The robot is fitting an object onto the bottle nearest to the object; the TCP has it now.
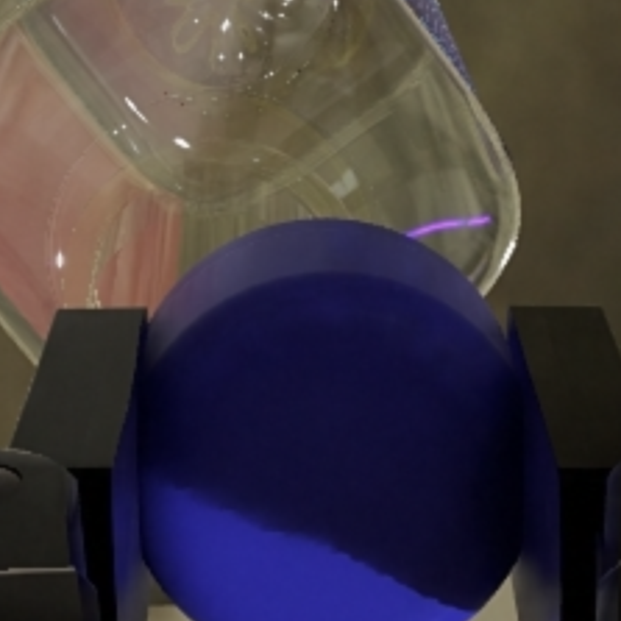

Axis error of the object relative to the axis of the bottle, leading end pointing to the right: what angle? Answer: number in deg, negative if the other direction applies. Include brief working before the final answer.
Leading end at [322, 406]
20 mm back along its center line: [332, 493]
If it were straight, that would be at [333, 515]
The difference has a component of 0.2 px to the left
At about 14.02 px/mm, that's 0.2 / 14.02 = 0.0 mm
Its back end leans asin(0.0 / 20) = 0° that way
Answer: 0
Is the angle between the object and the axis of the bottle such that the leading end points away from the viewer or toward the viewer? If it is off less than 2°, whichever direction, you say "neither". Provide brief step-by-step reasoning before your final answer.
Leading end at [322, 406]
20 mm back along its center line: [332, 493]
If it were straight, that would be at [333, 515]
The difference has a component of 21.7 px toward the viewer
At about 12.76 px/mm, that's 21.7 / 12.76 = 1.7 mm
Its back end leans asin(1.7 / 20) = 5° that way, so its leading end points away from the viewer
Answer: away
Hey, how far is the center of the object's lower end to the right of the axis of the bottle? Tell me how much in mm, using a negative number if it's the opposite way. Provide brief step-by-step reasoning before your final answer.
Leading end at [322, 406], bottle at [213, 335]
Gap along the axis ≈ 34.5 mm
Pushed straight on, it lands at [309, 265]
Its miss has a component of 97.4 px to the right
Scale that way ≈ 10.34 px/mm
Offset = 97.4 / 10.34 = 9.4 mm
Answer: 9.4
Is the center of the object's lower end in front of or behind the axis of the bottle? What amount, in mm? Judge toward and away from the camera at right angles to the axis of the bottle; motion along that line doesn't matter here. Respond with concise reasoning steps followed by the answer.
Leading end at [322, 406], bottle at [213, 335]
Gap along the axis ≈ 34.5 mm
Pushed straight on, it lands at [309, 265]
Its miss has a component of 67.4 px toward the viewer
Scale that way ≈ 9.72 px/mm
Offset = 67.4 / 9.72 = 6.9 mm
Answer: in front, 6.9 mm
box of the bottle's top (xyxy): [82, 211, 344, 455]
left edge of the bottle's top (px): [81, 339]
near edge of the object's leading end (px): [318, 217]
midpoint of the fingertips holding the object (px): [328, 423]
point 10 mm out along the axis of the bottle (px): [212, 374]
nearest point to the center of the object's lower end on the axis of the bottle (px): [208, 487]
